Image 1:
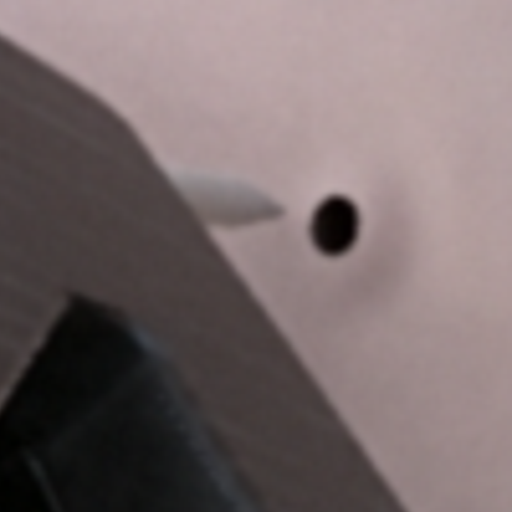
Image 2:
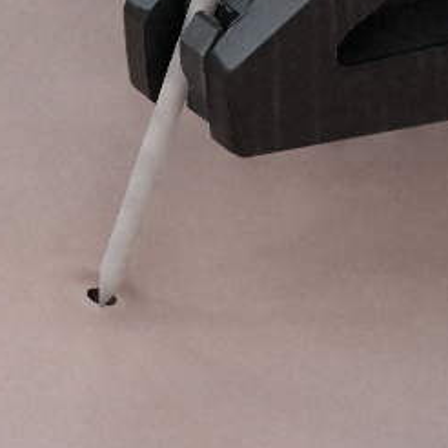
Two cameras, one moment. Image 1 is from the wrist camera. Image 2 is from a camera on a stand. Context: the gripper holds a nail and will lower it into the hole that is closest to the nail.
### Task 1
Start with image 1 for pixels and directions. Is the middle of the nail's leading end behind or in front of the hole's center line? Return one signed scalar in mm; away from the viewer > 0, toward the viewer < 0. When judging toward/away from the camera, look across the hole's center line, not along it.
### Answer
2

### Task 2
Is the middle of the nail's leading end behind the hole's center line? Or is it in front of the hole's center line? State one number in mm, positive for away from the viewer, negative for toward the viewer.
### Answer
2

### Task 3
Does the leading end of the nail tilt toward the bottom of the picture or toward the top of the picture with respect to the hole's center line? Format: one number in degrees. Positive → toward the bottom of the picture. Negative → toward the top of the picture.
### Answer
0

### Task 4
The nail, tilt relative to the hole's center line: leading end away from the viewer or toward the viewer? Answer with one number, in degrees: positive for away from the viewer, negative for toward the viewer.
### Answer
-1
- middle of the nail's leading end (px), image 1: (282, 211)
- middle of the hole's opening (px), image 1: (334, 225)
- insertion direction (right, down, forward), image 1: [0.60, 0.08, 0.79]
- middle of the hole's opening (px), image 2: (101, 296)
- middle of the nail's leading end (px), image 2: (101, 306)
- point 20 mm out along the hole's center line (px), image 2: (173, 78)
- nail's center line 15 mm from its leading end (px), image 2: (156, 144)
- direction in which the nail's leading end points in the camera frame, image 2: [-0.29, 0.85, 0.45]
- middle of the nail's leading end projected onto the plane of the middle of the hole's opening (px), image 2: (99, 311)
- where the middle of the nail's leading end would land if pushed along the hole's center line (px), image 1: (289, 213)

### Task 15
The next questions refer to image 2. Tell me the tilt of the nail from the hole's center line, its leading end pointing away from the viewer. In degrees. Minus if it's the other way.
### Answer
1

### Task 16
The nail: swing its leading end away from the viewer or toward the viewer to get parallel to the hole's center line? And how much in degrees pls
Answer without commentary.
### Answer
1° toward
